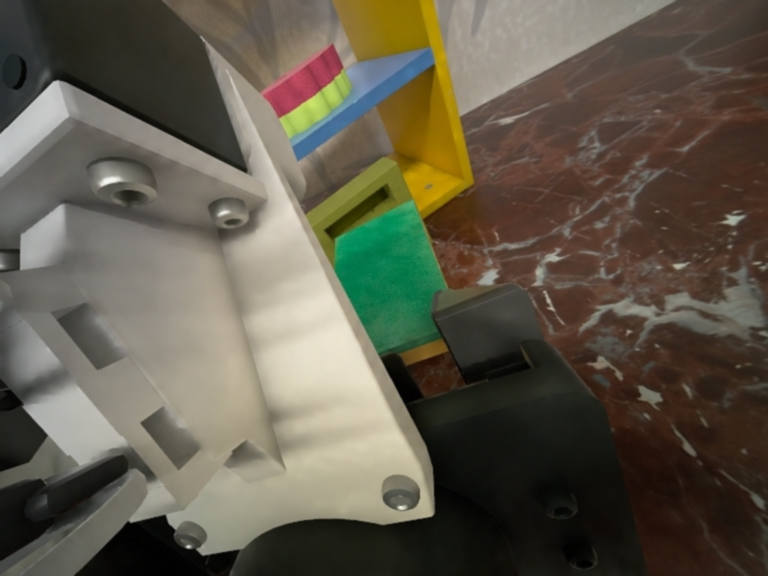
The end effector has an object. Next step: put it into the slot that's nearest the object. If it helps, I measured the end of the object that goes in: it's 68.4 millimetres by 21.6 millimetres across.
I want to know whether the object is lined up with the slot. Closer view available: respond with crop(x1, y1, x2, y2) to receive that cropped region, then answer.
crop(300, 70, 620, 390)
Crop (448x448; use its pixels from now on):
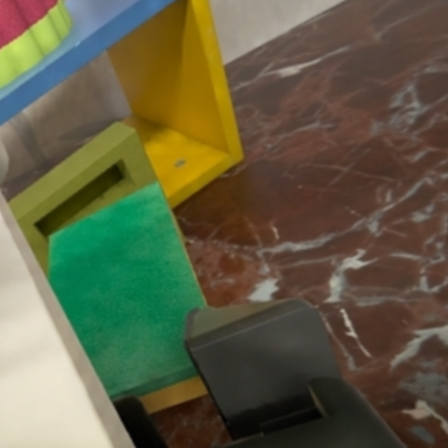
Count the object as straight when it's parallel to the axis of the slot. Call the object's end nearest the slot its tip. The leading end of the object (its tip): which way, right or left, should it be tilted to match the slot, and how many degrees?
Left, 17°
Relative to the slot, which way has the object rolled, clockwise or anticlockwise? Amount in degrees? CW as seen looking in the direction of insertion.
0°
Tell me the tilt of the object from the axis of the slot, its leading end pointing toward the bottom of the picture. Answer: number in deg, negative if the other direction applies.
-9
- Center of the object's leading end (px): [110, 222]
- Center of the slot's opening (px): [86, 205]
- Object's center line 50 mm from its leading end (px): [120, 280]
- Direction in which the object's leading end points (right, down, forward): [-0.11, -0.71, 0.70]
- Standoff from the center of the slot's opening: 33.1 mm
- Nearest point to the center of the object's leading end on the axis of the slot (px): [106, 224]
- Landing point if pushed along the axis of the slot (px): [89, 203]
